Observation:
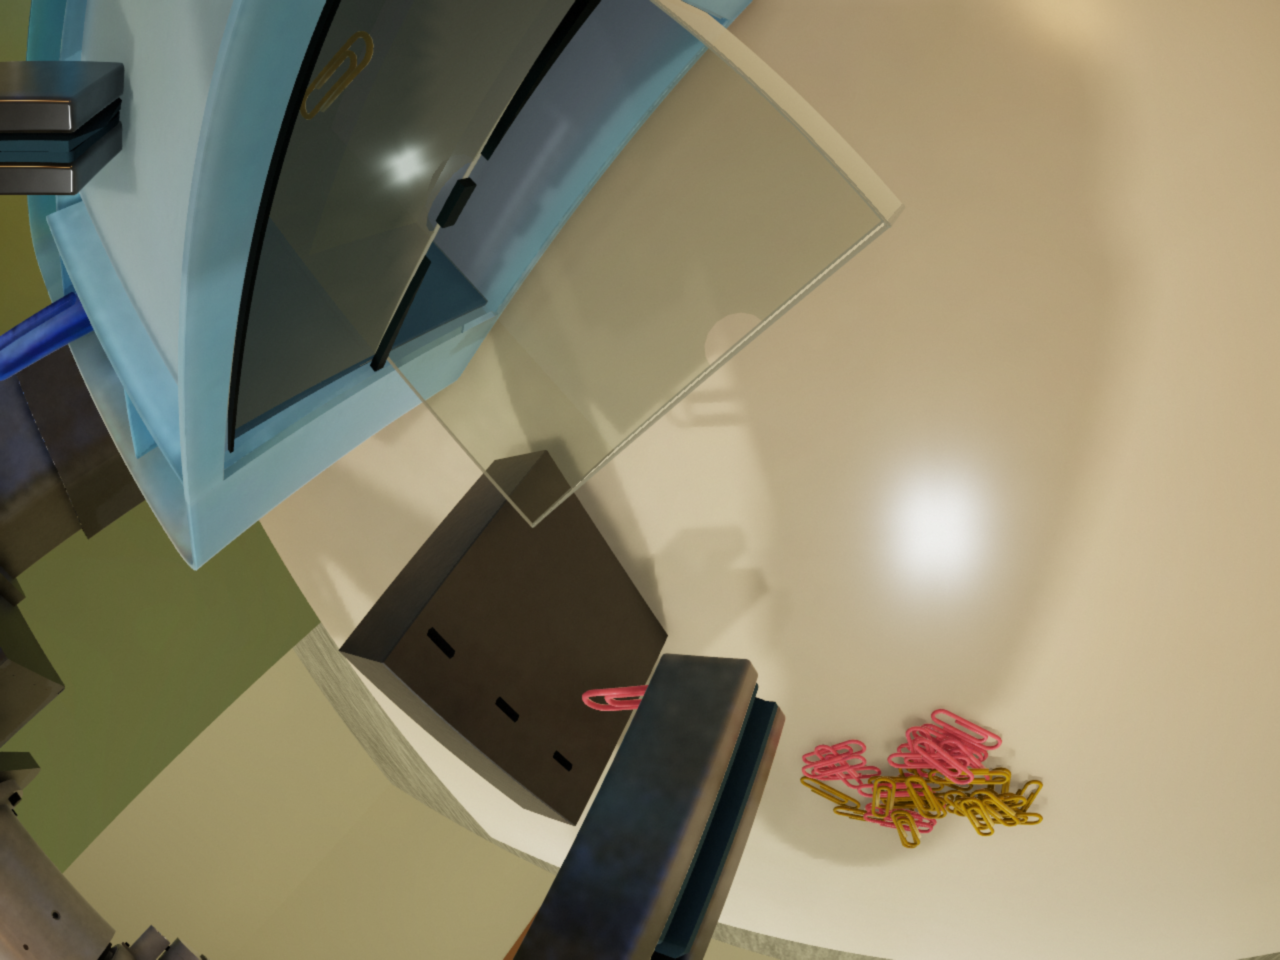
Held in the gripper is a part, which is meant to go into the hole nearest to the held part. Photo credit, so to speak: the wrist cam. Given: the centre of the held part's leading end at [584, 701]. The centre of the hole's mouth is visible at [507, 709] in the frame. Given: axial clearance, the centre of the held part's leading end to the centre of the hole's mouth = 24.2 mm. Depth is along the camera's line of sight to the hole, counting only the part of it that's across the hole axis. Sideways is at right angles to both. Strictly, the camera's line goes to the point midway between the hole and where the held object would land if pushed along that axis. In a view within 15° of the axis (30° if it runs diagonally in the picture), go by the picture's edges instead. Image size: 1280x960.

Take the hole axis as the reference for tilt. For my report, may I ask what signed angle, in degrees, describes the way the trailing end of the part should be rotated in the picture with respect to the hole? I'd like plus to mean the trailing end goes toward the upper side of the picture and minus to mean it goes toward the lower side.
-11°
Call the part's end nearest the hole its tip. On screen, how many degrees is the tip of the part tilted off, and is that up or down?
11°, down
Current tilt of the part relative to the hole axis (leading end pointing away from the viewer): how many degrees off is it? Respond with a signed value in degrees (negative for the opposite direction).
-5
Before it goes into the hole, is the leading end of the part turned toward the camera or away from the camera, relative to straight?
toward
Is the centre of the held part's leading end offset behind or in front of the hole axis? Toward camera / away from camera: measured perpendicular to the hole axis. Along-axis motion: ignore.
Behind
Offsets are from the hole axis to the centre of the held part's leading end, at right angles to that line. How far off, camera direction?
1 mm too far from the camera.
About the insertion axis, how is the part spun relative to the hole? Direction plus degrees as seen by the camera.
CCW 4°
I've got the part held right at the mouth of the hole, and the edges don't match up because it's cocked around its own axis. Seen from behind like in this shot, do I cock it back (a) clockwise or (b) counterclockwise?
a
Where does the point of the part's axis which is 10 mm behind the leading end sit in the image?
[621, 699]
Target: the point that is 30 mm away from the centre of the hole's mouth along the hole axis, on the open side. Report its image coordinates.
[597, 729]
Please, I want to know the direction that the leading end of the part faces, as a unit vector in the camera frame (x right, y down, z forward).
[-0.87, 0.24, 0.42]
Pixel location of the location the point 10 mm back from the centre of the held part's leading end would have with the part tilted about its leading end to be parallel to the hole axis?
[618, 707]
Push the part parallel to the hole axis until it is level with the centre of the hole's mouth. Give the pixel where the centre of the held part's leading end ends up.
[513, 688]
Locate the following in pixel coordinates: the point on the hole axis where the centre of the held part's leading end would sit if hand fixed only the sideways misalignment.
[578, 725]
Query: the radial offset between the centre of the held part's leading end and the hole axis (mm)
6 mm
